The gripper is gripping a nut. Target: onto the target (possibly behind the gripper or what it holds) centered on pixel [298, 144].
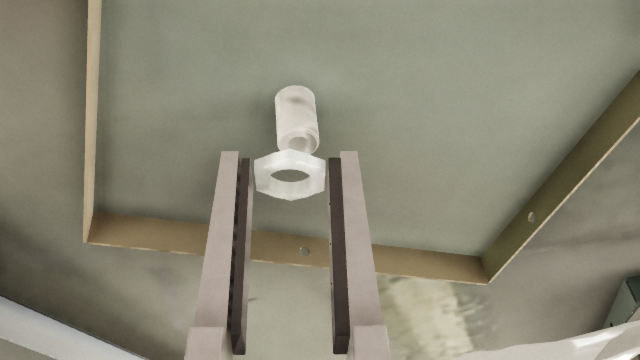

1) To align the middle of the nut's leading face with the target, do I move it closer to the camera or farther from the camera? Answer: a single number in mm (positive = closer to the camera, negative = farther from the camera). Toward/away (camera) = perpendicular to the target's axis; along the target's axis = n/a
-0.3

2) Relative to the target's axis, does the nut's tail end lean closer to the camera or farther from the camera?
farther

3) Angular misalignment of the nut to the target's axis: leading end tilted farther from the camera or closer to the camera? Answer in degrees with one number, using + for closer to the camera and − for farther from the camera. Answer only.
9

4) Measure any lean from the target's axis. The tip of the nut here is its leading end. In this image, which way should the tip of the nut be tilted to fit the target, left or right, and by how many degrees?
Left, 4 degrees

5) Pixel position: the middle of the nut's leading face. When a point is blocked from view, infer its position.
[290, 169]

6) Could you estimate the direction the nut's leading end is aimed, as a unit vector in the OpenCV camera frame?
[-0.01, -0.84, 0.54]

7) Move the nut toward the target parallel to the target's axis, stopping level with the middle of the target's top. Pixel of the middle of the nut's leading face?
[288, 144]
